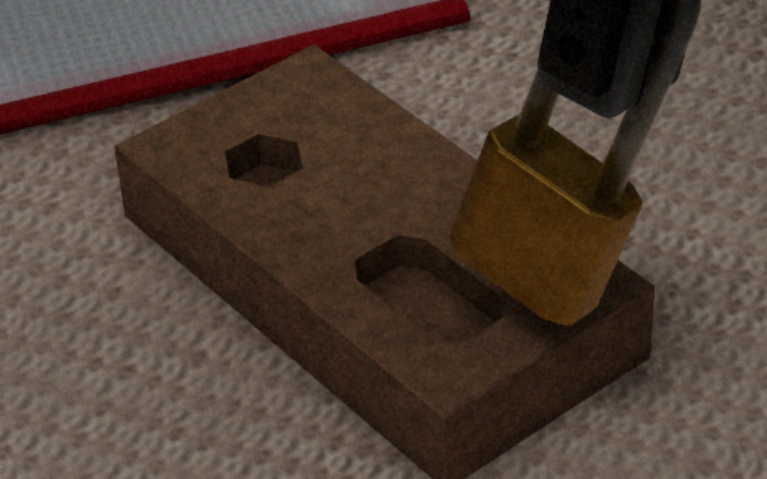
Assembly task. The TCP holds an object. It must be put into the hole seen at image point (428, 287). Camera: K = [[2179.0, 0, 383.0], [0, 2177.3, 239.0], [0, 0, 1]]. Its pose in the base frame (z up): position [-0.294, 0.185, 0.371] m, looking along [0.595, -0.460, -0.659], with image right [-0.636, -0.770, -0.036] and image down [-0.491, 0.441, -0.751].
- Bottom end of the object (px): (521, 273)
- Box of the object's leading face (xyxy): [447, 221, 596, 327]
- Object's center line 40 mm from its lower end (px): (578, 134)
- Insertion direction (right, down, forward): [0.04, 0.75, 0.66]
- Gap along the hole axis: 20 mm
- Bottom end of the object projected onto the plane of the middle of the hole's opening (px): (521, 337)
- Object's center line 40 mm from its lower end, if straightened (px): (522, 133)
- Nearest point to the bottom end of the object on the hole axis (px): (426, 224)
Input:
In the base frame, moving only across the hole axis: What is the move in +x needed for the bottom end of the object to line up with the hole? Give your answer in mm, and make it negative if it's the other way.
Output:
27
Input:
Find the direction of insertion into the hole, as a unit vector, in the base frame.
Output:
[0.00, 0.00, -1.00]
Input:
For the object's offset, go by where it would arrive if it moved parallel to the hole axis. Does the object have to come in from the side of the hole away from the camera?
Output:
No
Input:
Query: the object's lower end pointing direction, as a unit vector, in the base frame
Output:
[0.16, 0.25, -0.95]
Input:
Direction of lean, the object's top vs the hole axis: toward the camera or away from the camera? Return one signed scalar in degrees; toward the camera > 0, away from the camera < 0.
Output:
-3
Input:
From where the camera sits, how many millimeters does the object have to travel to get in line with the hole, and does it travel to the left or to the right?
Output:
21 mm, to the left
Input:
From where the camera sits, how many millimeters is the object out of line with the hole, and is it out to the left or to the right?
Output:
21 mm, to the right
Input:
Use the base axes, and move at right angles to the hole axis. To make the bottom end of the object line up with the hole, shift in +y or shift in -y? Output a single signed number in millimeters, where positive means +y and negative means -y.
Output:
5
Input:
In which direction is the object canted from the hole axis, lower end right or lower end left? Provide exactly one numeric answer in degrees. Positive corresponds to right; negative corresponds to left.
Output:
-17
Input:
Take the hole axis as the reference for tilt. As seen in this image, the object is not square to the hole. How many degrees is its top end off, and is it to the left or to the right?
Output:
17 degrees, to the right
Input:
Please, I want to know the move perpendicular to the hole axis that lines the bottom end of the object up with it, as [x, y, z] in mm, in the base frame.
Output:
[27.1, 5.0, 0.0]
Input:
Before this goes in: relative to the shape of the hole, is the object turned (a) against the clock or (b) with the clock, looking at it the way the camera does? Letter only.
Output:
a
